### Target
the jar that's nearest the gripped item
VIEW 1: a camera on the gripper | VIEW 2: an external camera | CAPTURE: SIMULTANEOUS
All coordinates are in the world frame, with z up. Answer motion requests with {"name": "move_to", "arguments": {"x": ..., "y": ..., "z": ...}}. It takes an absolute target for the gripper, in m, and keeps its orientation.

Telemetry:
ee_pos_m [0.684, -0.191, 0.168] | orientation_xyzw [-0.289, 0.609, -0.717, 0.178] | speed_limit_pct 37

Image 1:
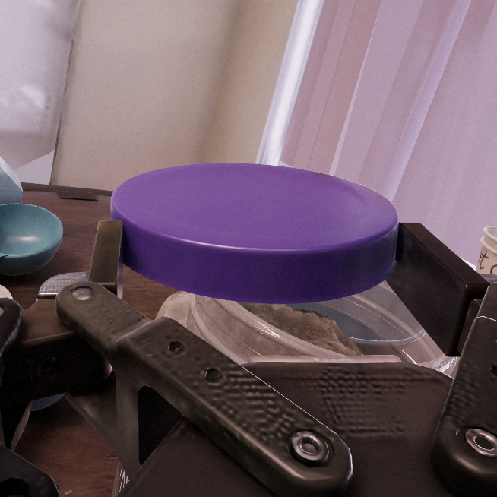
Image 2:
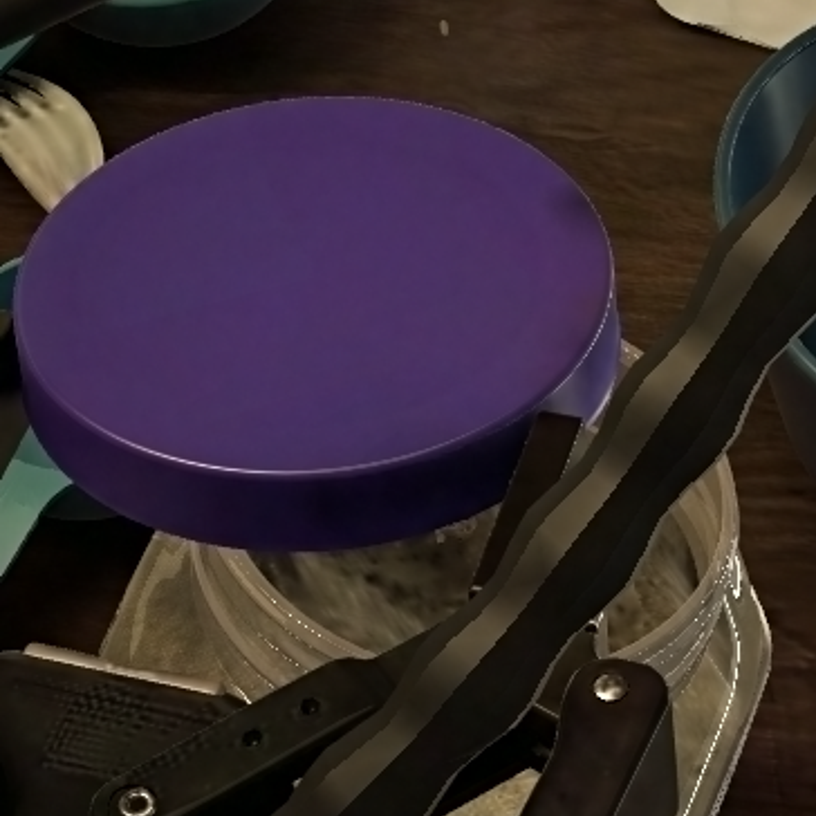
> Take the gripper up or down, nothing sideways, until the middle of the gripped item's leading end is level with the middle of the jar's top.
{"name": "move_to", "arguments": {"x": 0.684, "y": -0.191, "z": 0.157}}
